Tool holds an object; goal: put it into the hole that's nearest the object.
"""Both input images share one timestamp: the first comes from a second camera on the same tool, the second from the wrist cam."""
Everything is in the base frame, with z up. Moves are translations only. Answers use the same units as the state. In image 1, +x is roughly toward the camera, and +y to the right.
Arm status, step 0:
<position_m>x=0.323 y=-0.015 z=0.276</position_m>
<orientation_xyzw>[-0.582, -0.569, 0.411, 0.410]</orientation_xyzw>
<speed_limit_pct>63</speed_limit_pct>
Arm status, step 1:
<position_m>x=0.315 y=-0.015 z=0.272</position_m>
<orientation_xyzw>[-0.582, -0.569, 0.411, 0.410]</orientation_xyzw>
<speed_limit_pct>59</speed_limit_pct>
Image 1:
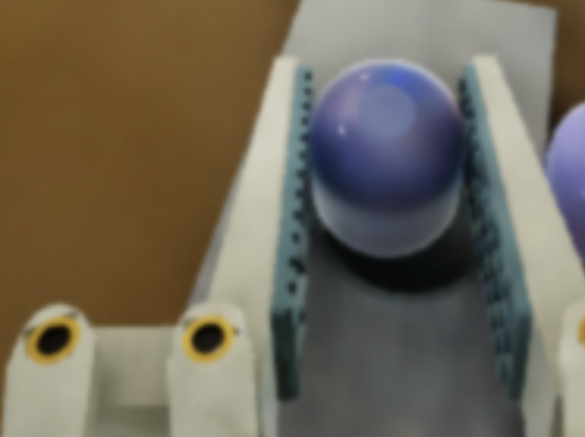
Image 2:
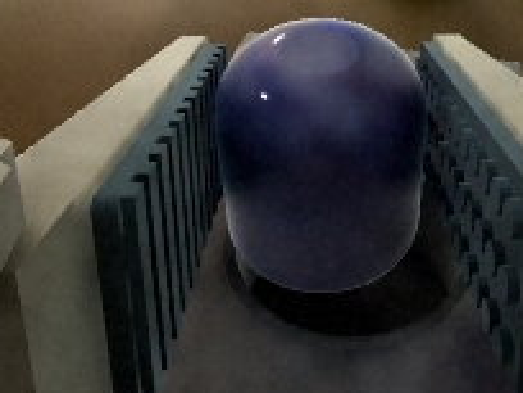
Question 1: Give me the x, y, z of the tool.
x=0.315 y=-0.015 z=0.272

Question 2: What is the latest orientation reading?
[-0.582, -0.569, 0.411, 0.410]

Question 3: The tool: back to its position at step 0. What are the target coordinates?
x=0.323 y=-0.015 z=0.276

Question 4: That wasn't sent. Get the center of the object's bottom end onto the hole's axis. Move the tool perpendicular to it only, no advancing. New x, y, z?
x=0.318 y=-0.011 z=0.272
